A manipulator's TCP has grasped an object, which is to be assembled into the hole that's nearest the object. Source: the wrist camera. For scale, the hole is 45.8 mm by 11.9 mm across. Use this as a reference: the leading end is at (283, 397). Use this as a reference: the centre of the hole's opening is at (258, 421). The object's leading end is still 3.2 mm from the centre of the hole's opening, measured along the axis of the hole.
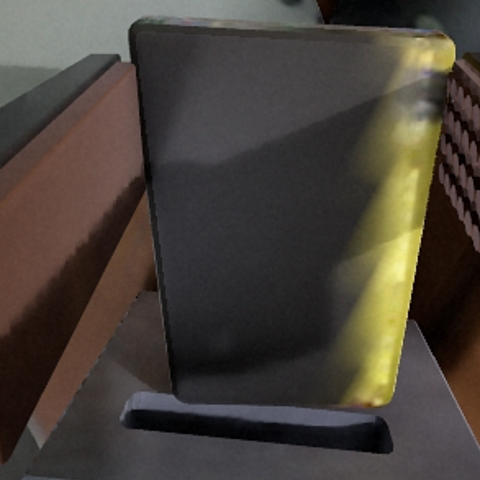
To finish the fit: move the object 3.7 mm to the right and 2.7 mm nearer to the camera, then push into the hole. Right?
No. That move goes the wrong way. Tilt the object's back end 4.8° to the right and 14.5° further from the camera, pivoting on its leading end. Move the object 3.7 mm to the left and 2.7 mm nearer to the camera. Then push it straight in.
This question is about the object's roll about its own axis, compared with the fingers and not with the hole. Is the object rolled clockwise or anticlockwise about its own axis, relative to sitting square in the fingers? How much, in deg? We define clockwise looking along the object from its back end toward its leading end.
Clockwise, 0.4°
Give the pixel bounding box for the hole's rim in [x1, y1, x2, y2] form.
[114, 390, 396, 455]
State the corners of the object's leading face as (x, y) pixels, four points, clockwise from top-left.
(180, 382), (385, 386), (390, 413), (174, 409)
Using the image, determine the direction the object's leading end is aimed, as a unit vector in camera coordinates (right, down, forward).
[-0.04, 0.96, 0.29]
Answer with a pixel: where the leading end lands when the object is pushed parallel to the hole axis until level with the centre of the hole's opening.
(280, 415)
